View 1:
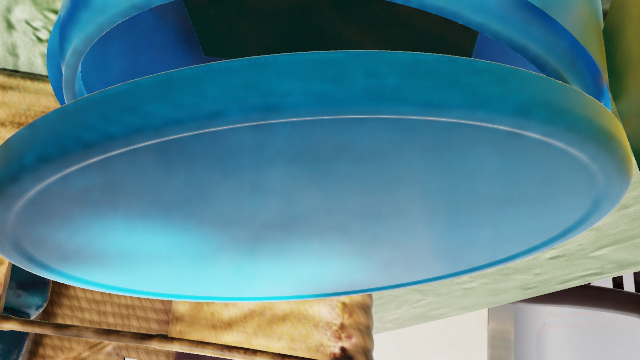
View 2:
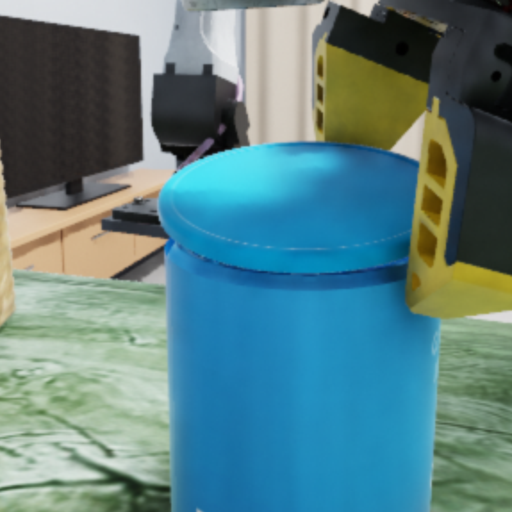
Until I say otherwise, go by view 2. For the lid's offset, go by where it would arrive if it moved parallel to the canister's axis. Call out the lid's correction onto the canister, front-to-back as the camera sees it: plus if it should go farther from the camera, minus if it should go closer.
-0.6 mm

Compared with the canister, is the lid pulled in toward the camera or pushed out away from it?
Pushed out

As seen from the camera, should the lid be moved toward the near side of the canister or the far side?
near

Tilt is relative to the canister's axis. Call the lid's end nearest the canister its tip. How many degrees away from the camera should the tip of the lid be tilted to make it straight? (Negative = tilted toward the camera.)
-11°
